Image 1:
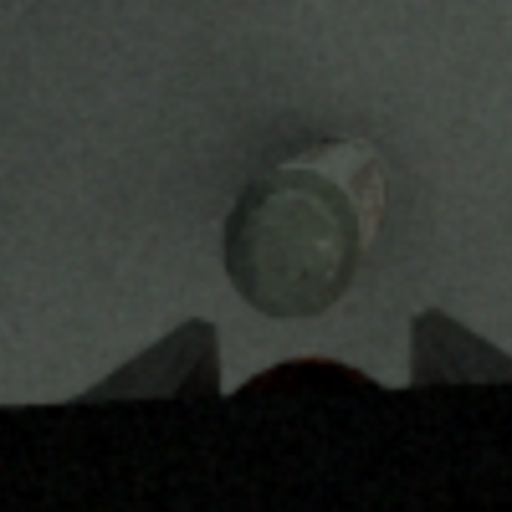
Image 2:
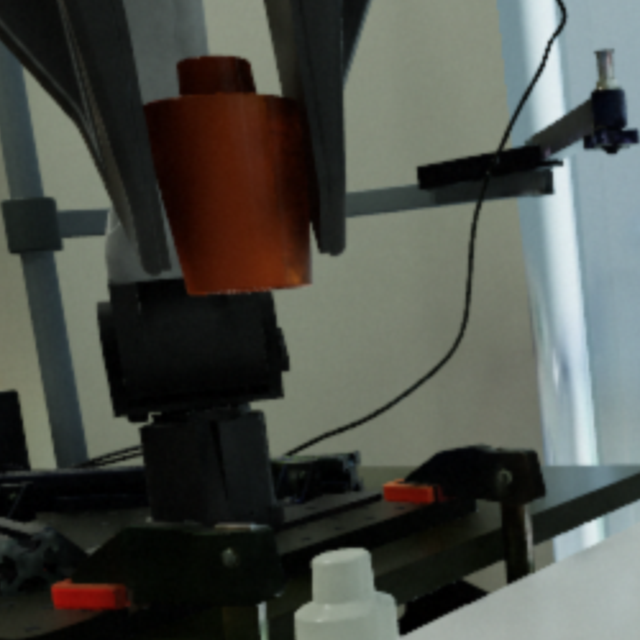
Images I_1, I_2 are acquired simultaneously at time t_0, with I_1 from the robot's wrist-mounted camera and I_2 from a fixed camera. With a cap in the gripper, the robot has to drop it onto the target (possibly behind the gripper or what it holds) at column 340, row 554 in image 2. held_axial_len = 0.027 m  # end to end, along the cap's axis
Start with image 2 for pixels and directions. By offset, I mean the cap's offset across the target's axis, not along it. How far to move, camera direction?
12 mm toward the camera.
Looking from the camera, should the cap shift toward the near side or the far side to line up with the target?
Near side
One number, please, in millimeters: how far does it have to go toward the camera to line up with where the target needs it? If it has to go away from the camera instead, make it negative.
+12 mm
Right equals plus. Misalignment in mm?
-6 mm
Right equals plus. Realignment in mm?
6 mm
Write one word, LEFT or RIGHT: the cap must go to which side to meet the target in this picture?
RIGHT
